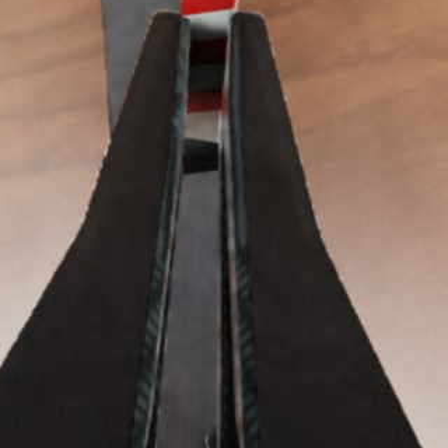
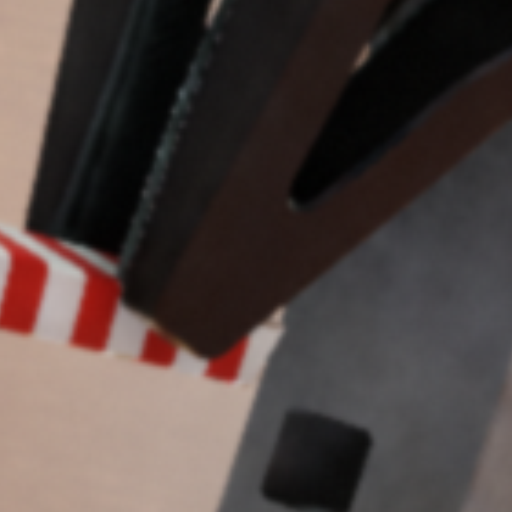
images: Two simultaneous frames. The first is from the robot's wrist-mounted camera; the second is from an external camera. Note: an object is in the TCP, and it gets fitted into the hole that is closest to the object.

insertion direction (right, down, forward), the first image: [0.09, 0.57, 0.82]
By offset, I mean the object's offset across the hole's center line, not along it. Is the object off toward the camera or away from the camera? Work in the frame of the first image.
toward the camera
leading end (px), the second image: (243,338)
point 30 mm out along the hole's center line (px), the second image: (184,438)
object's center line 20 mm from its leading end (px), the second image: (126,308)
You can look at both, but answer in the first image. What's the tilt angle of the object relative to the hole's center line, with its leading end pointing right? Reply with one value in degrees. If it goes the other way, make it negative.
-6
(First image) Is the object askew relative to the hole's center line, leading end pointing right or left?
left
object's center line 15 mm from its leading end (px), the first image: (206,62)
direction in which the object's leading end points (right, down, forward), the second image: [0.44, 0.10, 0.89]
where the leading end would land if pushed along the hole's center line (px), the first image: (210,198)
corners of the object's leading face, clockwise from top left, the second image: (236,288), (289,327), (250,389), (198,350)
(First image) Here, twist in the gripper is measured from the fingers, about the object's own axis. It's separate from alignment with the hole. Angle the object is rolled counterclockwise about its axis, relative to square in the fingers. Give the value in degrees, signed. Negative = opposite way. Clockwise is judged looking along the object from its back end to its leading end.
-8
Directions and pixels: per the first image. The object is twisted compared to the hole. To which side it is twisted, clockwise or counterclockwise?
Clockwise
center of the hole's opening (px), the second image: (316,465)
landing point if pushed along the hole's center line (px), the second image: (344,366)
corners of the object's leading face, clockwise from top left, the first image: (183,100), (227,108), (220,145), (175,137)
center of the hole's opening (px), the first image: (202,148)
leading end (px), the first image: (201,122)
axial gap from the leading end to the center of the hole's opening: 23.9 mm
